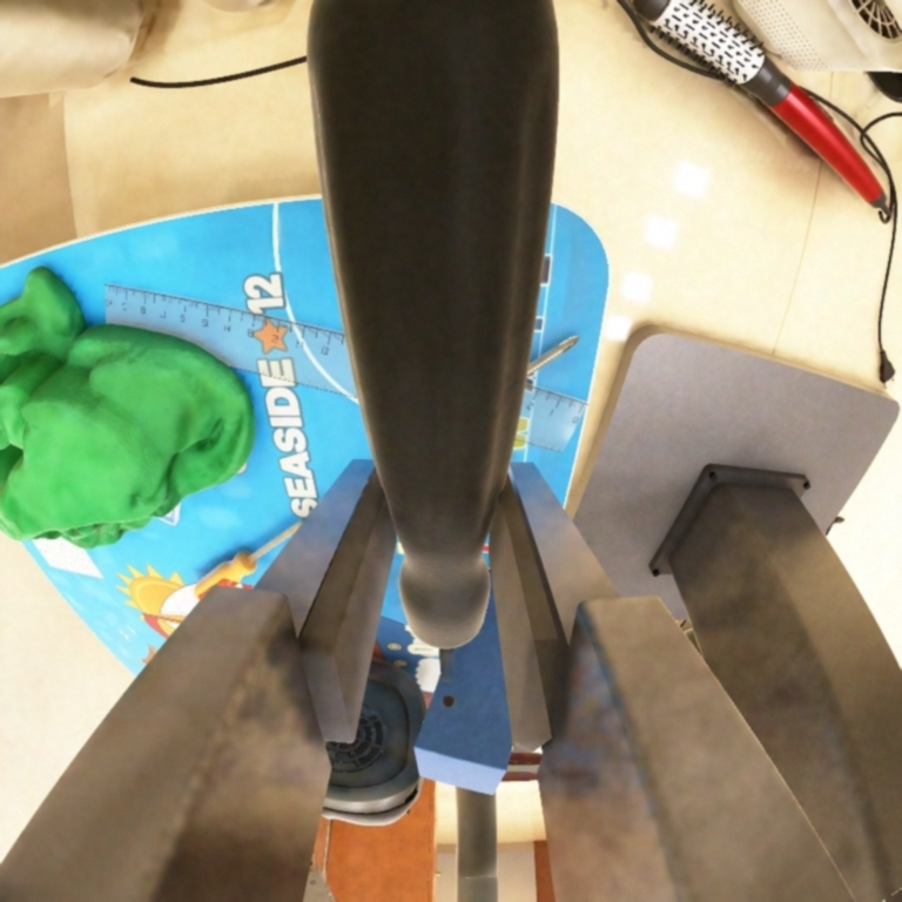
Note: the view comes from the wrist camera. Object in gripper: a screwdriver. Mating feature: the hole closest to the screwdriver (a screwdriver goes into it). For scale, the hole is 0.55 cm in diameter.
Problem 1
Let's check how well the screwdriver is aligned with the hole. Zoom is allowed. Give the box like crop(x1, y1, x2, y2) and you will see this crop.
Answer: crop(390, 630, 520, 760)
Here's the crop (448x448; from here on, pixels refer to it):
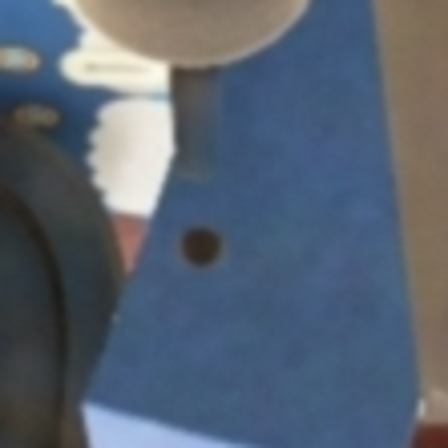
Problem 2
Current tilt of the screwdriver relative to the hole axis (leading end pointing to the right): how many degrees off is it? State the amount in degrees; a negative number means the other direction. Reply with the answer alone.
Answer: 1
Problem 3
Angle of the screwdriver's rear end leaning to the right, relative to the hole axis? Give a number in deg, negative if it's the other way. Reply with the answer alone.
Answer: -1
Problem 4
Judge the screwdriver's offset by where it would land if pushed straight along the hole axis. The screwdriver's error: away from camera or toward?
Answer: Toward the camera.
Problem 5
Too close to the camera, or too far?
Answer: Too close.
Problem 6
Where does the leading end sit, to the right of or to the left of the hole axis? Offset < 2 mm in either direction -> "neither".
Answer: neither
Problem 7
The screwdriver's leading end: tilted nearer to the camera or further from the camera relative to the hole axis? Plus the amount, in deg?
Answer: 12° further
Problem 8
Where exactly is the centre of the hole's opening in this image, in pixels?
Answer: [201, 246]
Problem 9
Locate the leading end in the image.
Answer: [198, 177]
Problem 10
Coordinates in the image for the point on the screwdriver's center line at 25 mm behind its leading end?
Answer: [197, 123]
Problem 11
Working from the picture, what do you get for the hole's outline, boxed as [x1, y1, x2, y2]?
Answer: [180, 227, 222, 265]
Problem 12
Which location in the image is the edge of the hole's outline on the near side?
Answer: [200, 266]
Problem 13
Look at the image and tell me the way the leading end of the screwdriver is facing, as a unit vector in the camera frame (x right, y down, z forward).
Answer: [0.00, 0.66, 0.75]
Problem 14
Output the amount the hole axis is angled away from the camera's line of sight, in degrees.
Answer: 22
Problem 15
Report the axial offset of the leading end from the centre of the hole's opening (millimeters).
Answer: 25.1
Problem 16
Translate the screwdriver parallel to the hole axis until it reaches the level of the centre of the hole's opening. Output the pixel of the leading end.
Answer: [196, 258]
